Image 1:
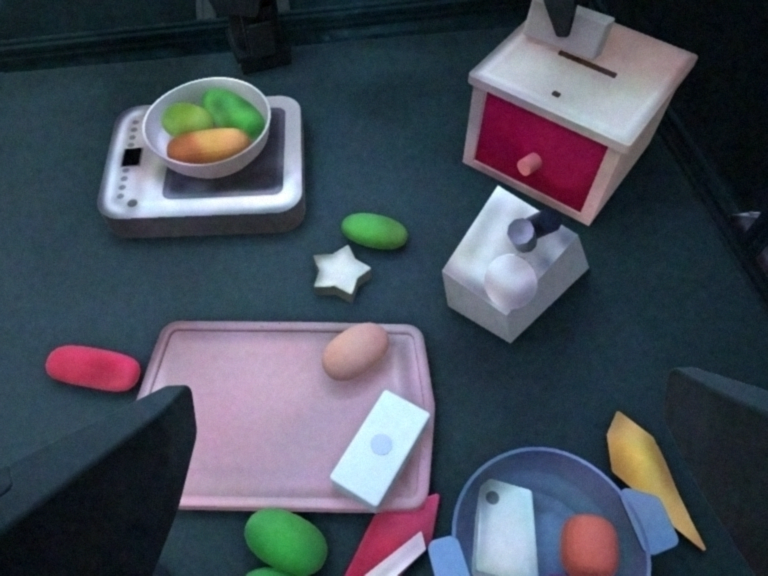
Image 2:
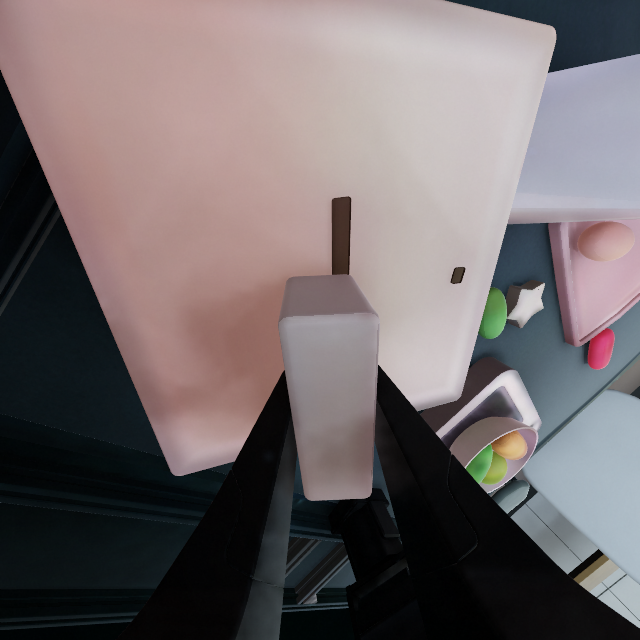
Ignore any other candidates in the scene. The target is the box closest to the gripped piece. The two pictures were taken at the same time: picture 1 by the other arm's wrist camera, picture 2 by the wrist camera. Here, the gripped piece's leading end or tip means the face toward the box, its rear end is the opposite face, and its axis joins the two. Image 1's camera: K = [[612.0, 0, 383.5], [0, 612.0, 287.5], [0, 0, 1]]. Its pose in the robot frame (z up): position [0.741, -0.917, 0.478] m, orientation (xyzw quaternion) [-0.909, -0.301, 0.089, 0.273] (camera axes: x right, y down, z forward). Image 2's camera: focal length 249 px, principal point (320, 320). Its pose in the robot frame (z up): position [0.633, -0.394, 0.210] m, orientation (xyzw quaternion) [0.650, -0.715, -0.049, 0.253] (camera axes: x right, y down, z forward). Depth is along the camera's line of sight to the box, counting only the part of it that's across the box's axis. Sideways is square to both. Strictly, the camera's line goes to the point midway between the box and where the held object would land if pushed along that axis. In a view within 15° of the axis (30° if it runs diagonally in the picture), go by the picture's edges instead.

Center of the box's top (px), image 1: (585, 64)
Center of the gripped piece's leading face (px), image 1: (561, 44)
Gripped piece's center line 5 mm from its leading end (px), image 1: (563, 38)
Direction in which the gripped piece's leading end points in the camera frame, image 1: [-0.14, 0.72, 0.68]
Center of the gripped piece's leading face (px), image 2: (325, 361)
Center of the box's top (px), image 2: (342, 285)
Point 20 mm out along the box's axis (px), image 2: (367, 304)
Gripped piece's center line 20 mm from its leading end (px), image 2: (328, 397)
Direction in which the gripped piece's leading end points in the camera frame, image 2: [-0.04, -0.44, 0.90]
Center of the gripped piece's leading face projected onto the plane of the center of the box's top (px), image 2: (322, 356)
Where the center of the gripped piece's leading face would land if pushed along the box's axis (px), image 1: (560, 47)
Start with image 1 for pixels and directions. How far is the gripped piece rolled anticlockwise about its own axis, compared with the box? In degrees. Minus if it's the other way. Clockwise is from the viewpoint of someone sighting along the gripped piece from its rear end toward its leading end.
2.4
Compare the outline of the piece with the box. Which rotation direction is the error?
Counterclockwise
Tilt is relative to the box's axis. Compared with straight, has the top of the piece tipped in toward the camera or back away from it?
It has tipped 14.9 degrees back away from the camera.
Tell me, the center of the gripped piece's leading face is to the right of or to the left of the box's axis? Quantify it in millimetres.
25.6 mm left
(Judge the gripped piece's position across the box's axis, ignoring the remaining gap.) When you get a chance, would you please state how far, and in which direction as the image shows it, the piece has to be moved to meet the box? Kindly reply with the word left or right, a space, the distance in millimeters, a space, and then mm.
right 25.6 mm
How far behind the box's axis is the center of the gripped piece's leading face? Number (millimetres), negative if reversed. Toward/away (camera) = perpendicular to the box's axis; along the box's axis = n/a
16.8
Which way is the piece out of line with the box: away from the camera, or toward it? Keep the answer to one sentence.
It is out of line away from the camera.
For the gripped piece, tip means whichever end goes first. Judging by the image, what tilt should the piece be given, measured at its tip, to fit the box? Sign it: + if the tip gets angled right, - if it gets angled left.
3.2°
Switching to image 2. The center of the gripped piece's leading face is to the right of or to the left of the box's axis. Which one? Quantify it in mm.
23.8 mm left
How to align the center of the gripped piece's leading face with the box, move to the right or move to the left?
Right
